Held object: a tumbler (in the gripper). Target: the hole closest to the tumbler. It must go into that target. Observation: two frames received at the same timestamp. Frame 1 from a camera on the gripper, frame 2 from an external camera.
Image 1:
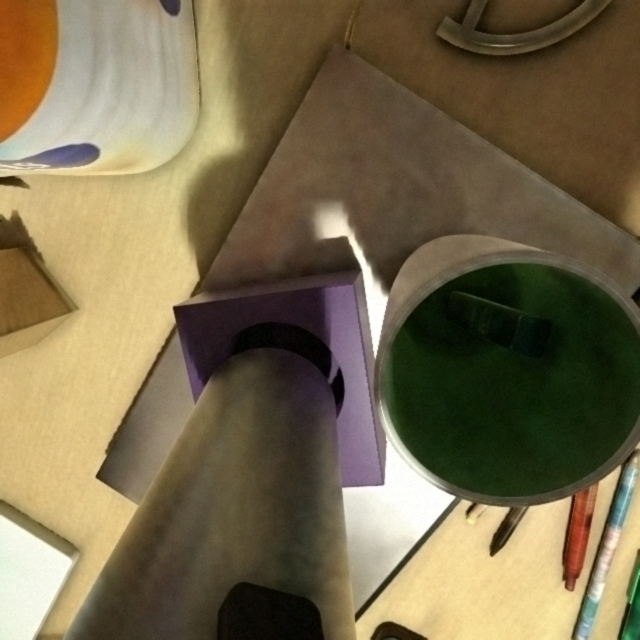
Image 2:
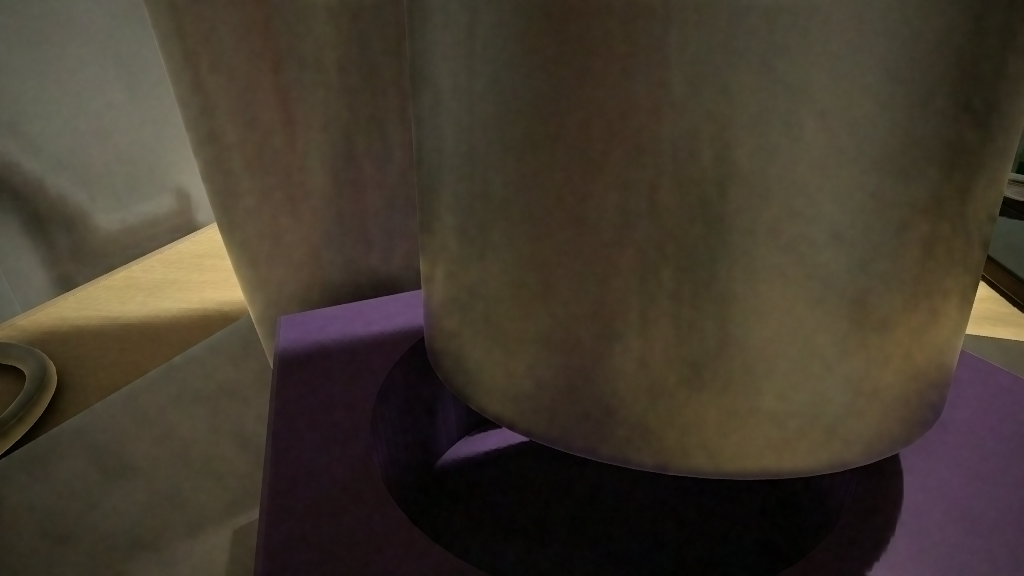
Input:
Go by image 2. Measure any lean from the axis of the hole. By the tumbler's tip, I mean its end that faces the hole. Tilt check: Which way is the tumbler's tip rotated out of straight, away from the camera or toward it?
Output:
The tip is rotated 10° toward the camera.
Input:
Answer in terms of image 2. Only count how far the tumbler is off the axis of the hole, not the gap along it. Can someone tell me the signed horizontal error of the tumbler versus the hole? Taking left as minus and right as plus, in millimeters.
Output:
+9 mm
